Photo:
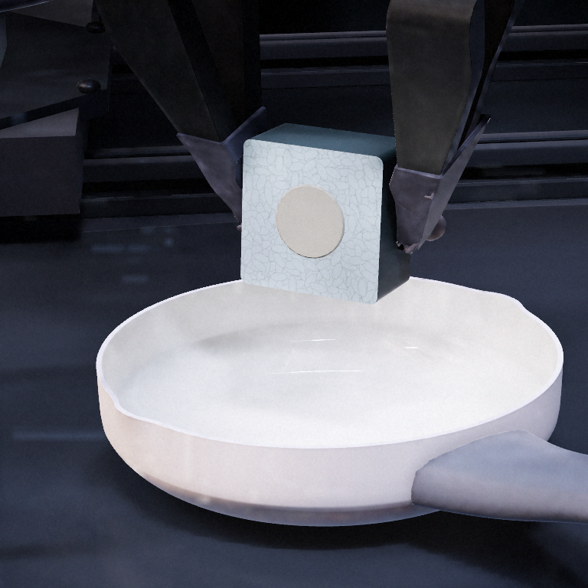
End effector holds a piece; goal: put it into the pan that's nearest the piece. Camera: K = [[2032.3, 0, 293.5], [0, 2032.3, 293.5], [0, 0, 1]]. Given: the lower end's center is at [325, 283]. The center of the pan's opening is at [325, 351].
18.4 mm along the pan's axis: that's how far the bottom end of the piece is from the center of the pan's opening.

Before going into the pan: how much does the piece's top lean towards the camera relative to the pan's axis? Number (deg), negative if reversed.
-3

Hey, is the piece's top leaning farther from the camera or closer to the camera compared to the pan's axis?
Farther

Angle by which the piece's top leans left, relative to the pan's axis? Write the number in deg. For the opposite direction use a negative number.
-3

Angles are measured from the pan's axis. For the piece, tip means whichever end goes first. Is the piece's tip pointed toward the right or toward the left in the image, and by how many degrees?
Toward the left, 3°

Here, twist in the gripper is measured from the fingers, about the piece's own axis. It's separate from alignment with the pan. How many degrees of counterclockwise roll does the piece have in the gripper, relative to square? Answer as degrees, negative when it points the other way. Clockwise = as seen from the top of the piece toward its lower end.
-1

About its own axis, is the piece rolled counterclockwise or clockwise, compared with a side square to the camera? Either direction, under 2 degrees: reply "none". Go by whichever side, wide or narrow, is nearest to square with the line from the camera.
Clockwise

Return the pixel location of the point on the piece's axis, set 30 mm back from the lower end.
[329, 165]

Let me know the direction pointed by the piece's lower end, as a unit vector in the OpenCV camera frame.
[-0.03, 0.95, 0.30]

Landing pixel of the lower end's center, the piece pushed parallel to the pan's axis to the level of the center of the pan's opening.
[326, 351]
